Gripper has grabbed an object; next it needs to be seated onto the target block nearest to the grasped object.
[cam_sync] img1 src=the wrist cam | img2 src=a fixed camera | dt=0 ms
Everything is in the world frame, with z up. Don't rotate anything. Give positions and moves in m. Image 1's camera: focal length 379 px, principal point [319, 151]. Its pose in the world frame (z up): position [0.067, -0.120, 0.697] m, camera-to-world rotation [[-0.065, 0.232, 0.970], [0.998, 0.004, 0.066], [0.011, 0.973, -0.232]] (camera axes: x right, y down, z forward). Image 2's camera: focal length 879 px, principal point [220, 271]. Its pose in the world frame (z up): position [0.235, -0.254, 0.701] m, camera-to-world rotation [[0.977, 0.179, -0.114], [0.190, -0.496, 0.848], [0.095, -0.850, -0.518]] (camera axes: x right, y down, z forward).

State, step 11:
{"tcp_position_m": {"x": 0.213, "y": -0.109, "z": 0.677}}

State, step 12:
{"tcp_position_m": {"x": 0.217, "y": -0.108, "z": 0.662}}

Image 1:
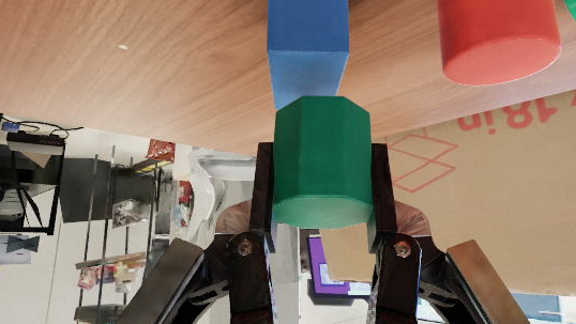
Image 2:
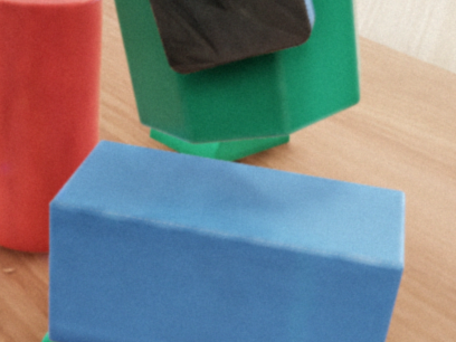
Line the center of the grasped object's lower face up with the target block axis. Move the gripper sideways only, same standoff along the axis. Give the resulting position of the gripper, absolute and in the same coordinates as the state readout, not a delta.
{"x": 0.217, "y": -0.115, "z": 0.662}
